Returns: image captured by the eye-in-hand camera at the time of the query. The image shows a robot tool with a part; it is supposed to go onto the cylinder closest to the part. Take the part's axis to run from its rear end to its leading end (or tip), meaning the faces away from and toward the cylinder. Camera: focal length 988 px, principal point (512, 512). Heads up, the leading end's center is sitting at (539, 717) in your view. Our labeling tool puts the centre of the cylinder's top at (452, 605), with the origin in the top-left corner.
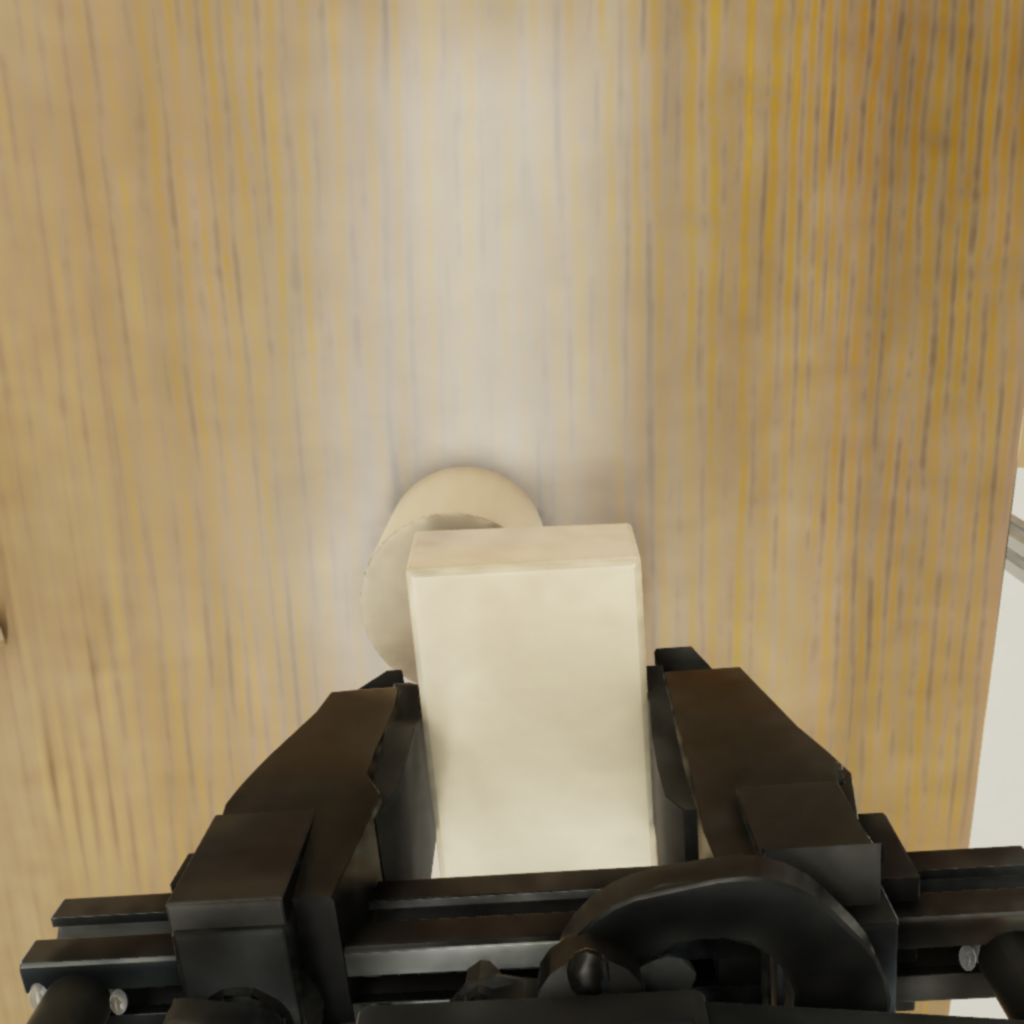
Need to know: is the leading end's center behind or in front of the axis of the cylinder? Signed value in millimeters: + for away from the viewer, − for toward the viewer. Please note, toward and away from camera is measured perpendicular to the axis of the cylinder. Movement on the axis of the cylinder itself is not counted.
+12.5
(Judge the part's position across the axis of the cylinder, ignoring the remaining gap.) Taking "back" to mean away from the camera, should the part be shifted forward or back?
forward
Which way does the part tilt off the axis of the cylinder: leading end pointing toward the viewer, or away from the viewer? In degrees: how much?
toward, 2°
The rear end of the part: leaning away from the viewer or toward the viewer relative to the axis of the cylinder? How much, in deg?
away, 2°
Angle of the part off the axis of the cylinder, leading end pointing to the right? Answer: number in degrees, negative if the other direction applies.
+1
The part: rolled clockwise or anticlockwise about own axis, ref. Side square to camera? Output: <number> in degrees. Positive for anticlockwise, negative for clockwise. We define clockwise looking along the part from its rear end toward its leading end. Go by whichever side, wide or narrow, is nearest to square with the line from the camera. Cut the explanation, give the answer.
+4
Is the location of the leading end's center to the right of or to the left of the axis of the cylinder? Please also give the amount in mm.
right, 14.3 mm
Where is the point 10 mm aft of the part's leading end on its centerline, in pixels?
(539, 755)
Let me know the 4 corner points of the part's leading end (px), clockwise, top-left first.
(414, 532), (632, 516), (650, 883), (458, 893)
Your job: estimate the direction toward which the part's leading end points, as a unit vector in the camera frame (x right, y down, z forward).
[0.03, -0.32, 0.95]
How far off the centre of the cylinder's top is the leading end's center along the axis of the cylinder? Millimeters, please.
10.9 mm
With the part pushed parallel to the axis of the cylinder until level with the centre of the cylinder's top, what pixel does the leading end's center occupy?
(538, 684)
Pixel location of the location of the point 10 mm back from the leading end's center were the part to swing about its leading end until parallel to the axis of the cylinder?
(540, 752)
